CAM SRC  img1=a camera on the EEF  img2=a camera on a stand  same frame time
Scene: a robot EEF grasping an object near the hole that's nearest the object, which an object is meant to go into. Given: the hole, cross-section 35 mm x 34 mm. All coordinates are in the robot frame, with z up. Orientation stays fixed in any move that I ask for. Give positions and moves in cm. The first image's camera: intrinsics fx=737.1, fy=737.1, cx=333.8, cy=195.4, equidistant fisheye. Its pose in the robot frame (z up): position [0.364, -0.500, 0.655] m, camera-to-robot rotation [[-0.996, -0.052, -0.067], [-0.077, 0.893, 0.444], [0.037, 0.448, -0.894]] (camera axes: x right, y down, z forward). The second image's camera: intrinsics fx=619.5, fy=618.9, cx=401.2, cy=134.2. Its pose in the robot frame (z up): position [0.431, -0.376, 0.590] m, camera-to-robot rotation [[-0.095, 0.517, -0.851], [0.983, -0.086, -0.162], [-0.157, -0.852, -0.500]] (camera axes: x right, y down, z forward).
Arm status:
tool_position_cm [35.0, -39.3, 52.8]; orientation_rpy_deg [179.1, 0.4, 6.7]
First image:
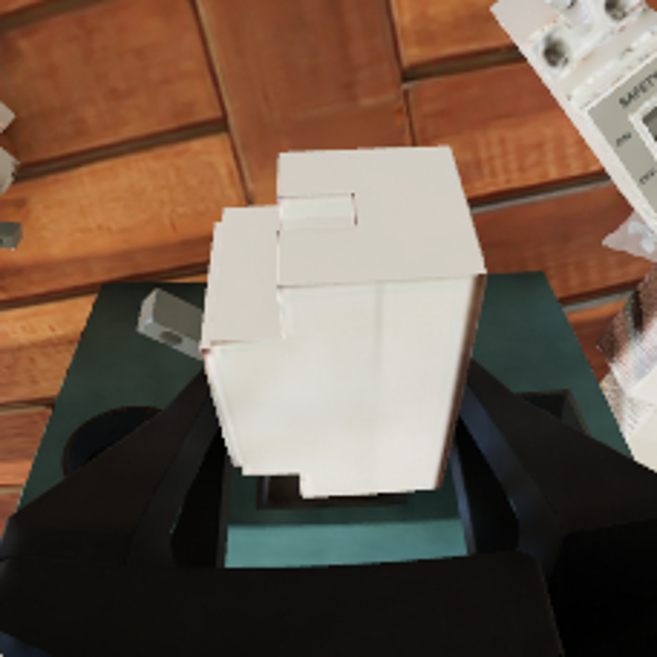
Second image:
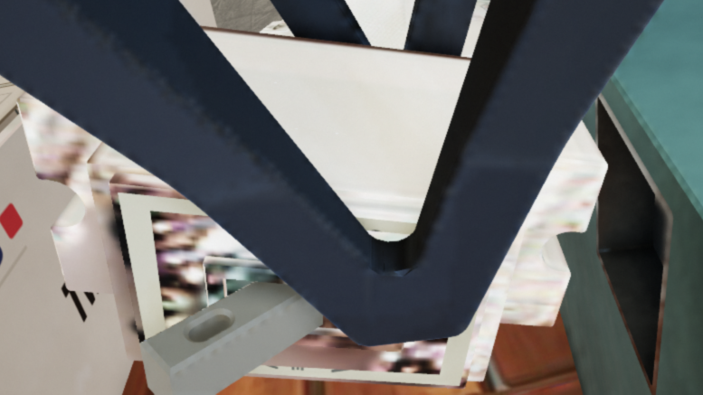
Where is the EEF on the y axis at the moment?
-39.3 cm

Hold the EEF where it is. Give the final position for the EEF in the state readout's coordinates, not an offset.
[35.0, -39.3, 52.8]

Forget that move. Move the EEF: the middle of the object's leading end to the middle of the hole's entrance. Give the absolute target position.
[35.9, -38.3, 52.5]

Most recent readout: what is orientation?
[179.1, 0.4, 6.7]
